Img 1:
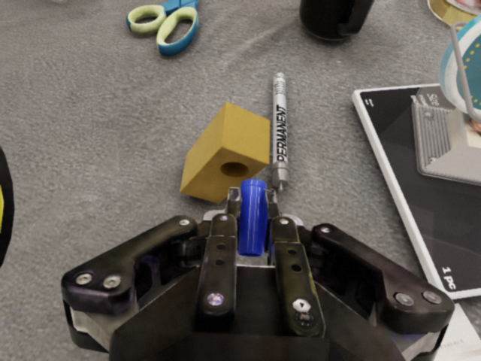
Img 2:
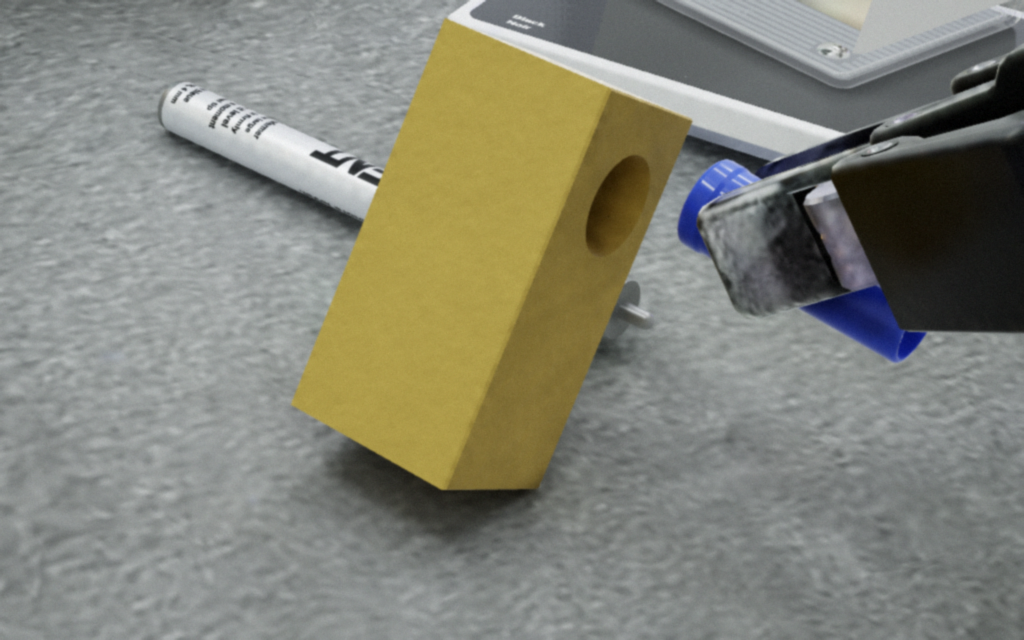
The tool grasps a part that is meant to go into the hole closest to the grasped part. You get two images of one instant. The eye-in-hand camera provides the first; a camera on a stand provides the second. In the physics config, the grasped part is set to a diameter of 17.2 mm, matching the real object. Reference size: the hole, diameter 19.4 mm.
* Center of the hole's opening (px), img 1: (234,169)
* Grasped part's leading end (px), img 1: (253,183)
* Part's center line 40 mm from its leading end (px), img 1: (250,245)
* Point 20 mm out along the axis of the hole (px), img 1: (232,197)
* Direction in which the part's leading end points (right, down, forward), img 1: [0.06, -0.92, 0.38]
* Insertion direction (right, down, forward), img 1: [0.06, -0.87, 0.49]
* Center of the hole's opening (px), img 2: (618,206)
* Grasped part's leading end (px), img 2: (703,200)
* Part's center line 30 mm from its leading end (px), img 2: (844,281)
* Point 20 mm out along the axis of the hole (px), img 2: (712,249)
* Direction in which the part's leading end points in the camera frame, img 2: [-0.77, -0.49, 0.40]
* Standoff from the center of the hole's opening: 9.6 mm
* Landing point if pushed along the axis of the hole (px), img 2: (659,180)
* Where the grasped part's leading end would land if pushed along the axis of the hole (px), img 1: (254,170)
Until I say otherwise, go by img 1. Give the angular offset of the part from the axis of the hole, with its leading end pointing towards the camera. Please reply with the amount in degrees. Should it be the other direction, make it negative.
+7
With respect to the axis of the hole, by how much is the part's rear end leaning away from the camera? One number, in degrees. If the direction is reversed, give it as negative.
+7
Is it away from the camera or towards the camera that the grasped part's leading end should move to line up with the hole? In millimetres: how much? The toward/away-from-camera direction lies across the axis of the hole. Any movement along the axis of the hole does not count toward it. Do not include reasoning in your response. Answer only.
Away, 0.3 mm
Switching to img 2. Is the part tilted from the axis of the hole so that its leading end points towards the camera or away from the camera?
Towards
